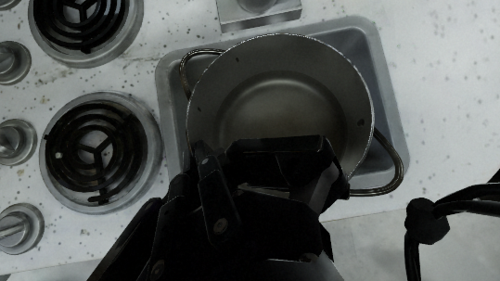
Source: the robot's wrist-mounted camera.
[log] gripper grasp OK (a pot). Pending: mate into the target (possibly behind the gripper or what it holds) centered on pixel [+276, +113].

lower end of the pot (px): x=277, y=134
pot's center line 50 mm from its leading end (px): x=274, y=117
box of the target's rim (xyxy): [165, 24, 399, 205]
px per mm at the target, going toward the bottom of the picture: 0.9
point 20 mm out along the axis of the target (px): x=278, y=109
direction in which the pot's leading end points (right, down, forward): [0.16, 0.27, 0.95]
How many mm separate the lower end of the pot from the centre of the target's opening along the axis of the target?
Can't tell exactly from nearly end-on: probably 15 to 41 mm. A side view would help.
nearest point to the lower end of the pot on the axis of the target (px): x=278, y=107
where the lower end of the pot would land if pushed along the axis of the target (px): x=275, y=136
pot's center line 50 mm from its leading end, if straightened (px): x=282, y=129
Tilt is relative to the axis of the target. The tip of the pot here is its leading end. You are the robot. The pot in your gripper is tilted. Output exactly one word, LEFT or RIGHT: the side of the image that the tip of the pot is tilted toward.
RIGHT
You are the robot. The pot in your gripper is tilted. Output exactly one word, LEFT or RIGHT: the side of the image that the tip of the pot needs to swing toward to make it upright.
LEFT
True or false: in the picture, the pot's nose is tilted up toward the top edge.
False
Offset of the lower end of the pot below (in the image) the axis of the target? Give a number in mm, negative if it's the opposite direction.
25.8
